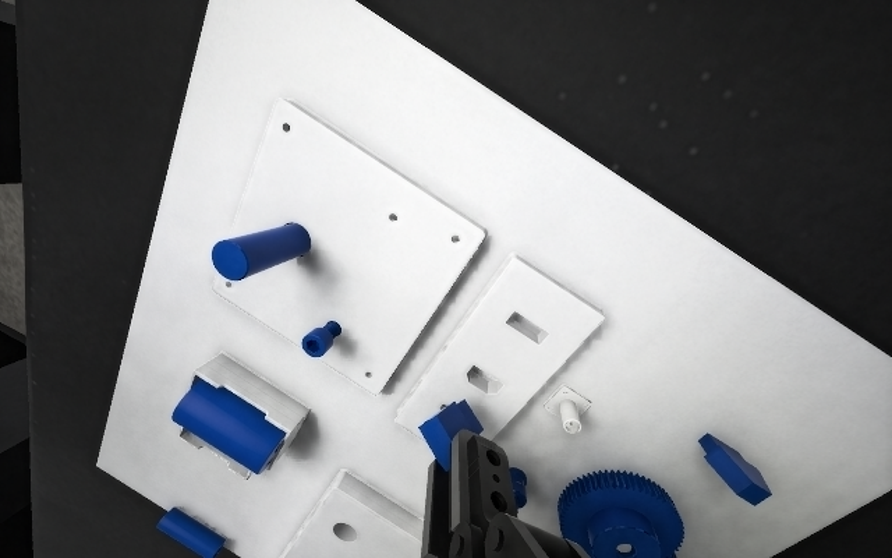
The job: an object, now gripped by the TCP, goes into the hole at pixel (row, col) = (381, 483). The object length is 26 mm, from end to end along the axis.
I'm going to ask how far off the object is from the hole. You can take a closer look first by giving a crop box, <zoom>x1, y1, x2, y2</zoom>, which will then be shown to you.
<zoom>370, 320, 550, 500</zoom>
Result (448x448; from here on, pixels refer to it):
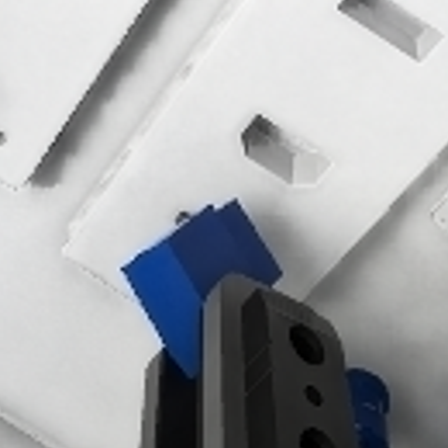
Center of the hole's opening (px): x=282, y=155
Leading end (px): x=245, y=243
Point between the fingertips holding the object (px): x=237, y=373
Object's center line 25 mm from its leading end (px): x=178, y=306
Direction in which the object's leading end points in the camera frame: [0.51, -0.06, 0.86]
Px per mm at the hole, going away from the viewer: 4.1
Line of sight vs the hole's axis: 35.2 degrees
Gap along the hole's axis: 13 mm
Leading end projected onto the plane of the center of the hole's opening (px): x=252, y=199
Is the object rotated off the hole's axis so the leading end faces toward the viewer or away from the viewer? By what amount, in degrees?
Away, 10.6 degrees
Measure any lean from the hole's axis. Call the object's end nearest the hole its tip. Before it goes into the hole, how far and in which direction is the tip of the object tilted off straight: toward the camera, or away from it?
10.6° away from the camera
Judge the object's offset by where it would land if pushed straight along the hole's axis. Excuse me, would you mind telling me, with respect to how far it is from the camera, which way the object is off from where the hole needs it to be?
Too far from the camera
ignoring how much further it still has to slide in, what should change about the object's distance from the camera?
make it closer
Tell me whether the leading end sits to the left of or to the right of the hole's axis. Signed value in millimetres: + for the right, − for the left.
-5
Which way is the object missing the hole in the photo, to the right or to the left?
It's missing it to the left.
